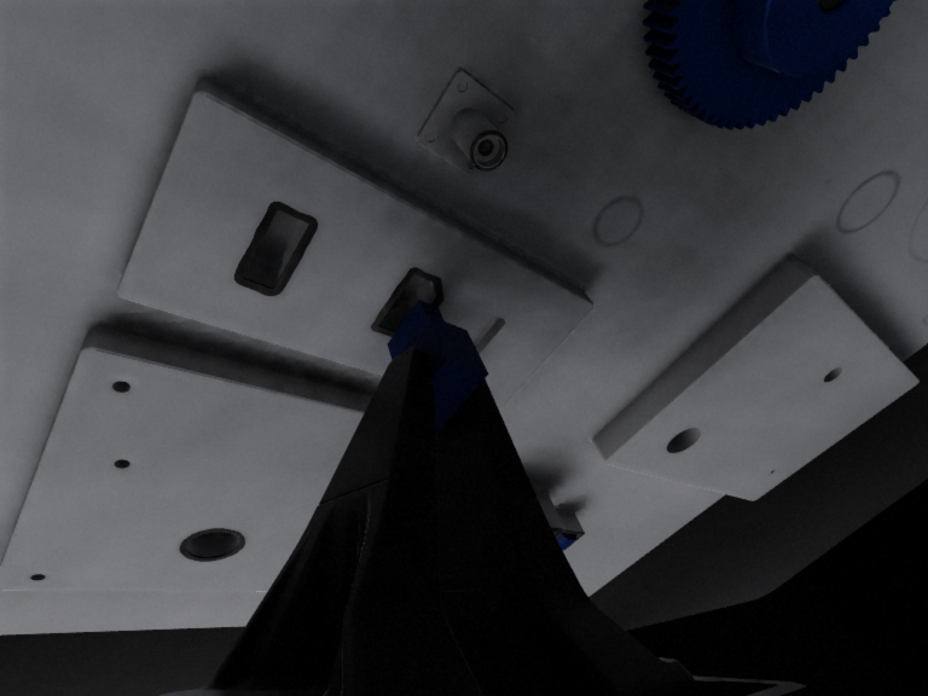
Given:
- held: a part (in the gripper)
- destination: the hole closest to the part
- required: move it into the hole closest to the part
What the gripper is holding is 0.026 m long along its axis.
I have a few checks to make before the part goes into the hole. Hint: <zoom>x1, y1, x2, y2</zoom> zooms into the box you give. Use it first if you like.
<zoom>310, 240, 540, 470</zoom>
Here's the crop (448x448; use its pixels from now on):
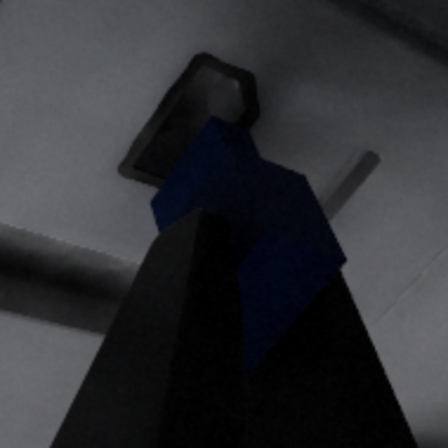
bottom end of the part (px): [204, 169]
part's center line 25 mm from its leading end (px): [254, 298]
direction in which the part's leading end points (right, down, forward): [-0.31, -0.65, 0.70]
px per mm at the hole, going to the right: 7.3
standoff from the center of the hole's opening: 3.8 mm

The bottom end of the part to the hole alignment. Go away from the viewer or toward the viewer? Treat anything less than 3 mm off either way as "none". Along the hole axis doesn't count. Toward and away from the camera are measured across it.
toward

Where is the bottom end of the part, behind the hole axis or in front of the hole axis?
behind

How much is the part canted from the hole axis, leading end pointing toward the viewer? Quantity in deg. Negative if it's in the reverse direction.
1
